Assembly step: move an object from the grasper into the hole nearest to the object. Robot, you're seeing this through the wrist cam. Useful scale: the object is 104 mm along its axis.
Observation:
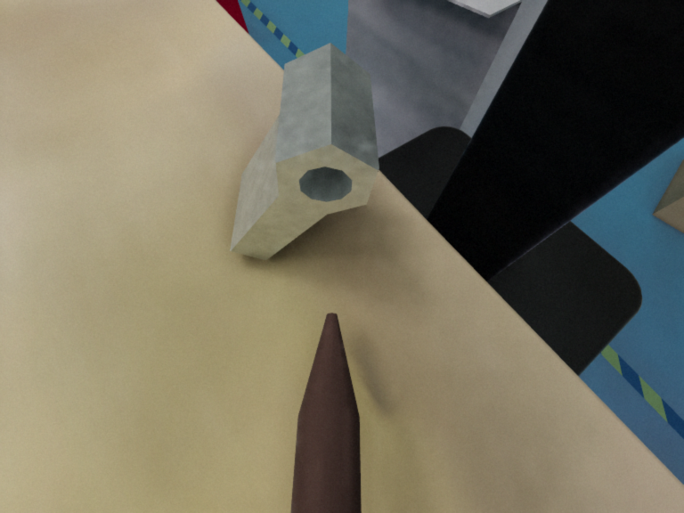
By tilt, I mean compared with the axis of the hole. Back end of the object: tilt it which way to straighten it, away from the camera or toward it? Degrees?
Away from the camera, 5°
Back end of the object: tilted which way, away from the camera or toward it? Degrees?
Toward the camera, 5°
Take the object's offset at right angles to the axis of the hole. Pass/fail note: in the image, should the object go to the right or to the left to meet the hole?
To the left
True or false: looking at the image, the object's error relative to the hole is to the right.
True
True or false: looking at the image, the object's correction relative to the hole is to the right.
False
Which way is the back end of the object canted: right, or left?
It's canted left.
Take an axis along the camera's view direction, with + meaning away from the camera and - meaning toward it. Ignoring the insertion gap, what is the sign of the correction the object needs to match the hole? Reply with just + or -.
-
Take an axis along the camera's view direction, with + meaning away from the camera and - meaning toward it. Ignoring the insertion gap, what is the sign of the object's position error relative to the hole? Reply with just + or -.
+
